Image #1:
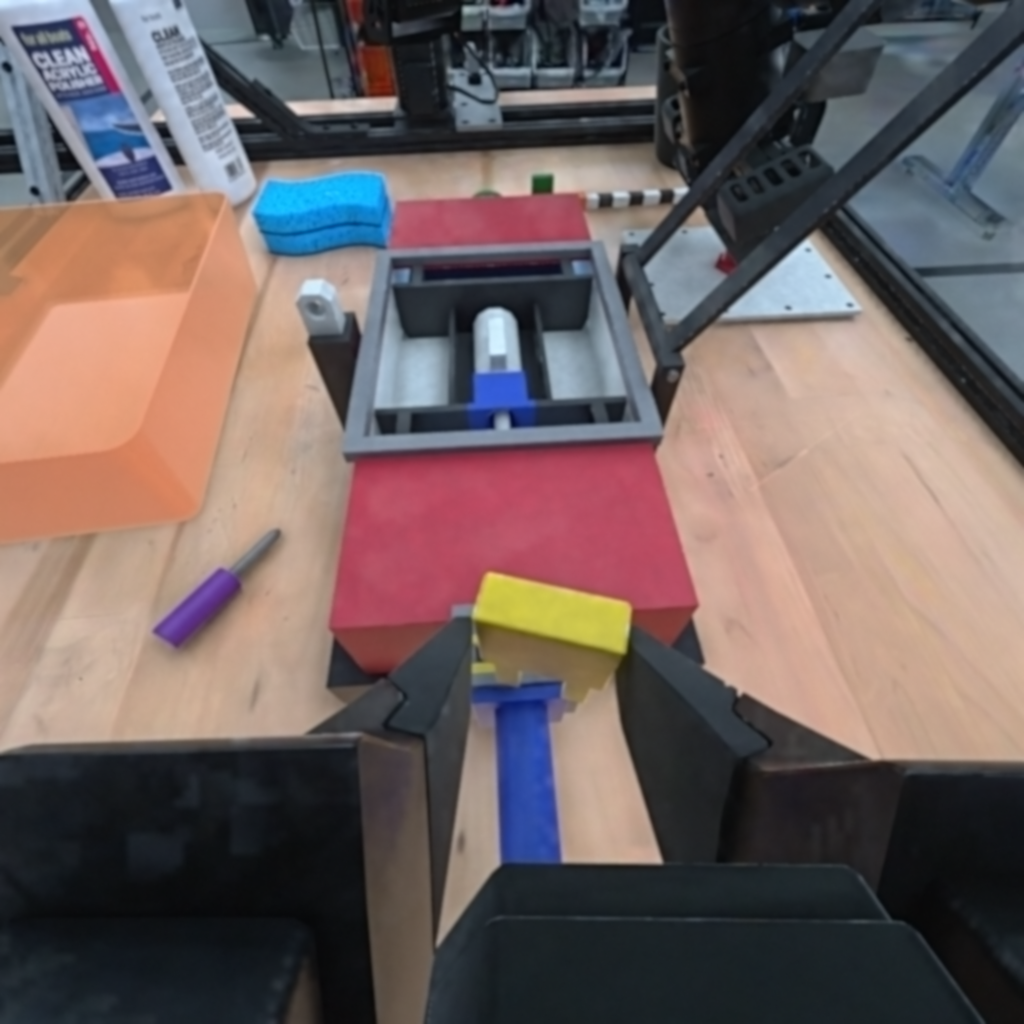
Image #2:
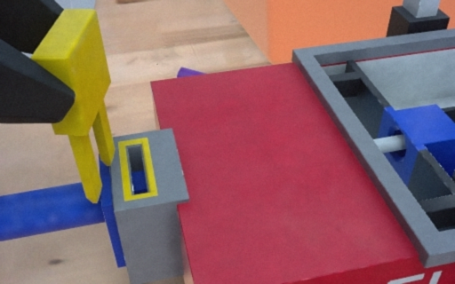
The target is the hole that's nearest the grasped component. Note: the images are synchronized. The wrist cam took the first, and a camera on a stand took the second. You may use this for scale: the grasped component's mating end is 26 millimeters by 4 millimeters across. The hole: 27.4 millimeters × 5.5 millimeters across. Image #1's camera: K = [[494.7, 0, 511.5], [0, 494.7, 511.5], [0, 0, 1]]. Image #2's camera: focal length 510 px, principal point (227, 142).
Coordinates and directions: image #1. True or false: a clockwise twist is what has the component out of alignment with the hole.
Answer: True
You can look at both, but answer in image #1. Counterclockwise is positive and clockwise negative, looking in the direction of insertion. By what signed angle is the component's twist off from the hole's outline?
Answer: -17°
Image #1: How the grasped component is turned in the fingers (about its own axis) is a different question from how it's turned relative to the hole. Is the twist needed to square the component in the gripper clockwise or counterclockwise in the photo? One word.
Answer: counterclockwise
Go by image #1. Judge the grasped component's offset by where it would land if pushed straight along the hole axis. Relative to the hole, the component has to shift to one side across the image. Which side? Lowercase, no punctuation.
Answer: left
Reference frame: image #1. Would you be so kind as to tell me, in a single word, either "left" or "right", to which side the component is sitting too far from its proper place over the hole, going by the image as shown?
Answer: right
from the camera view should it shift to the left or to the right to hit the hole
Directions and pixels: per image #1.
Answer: to the left
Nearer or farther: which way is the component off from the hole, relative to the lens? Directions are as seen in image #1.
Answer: Nearer
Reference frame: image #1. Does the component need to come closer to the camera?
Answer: No.
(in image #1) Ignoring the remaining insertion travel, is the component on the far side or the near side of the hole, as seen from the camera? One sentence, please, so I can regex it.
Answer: It is on the near side.
